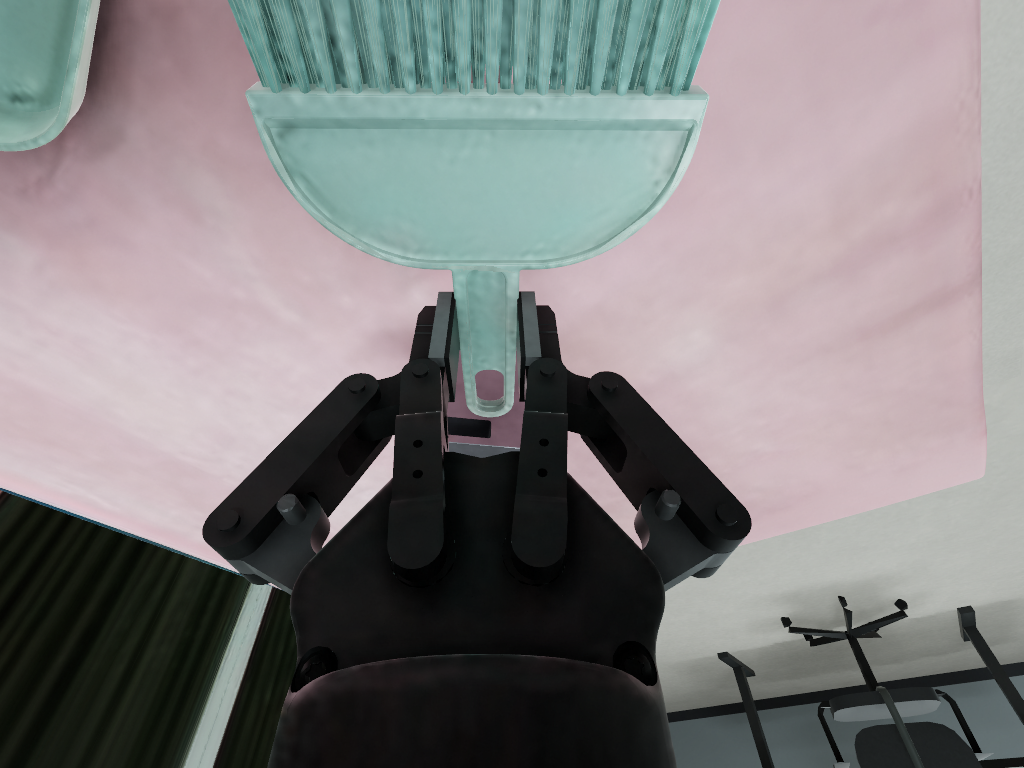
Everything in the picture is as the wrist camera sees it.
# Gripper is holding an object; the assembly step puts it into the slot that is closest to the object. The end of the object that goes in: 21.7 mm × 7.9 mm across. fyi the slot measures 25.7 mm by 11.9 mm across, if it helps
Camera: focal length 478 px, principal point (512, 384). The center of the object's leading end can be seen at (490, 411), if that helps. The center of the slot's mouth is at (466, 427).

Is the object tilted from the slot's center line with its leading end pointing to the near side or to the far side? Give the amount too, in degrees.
Far side, 1.2 deg
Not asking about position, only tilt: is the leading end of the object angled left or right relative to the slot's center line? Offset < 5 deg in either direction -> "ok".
Right
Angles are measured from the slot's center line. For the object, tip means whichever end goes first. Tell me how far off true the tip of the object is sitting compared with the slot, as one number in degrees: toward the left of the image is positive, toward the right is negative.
-8.5°
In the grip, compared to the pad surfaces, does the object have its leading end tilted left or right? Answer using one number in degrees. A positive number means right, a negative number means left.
-0.3
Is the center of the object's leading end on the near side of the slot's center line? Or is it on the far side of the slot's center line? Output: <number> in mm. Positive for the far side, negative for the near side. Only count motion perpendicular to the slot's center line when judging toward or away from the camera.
-10.7
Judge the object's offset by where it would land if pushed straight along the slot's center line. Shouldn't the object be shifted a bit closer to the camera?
No
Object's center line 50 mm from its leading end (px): (487, 328)
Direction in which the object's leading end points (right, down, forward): [-0.01, 0.69, 0.72]
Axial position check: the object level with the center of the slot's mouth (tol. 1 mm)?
No
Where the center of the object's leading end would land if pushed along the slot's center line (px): (483, 446)
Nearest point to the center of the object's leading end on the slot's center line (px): (472, 391)
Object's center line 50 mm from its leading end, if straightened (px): (506, 329)
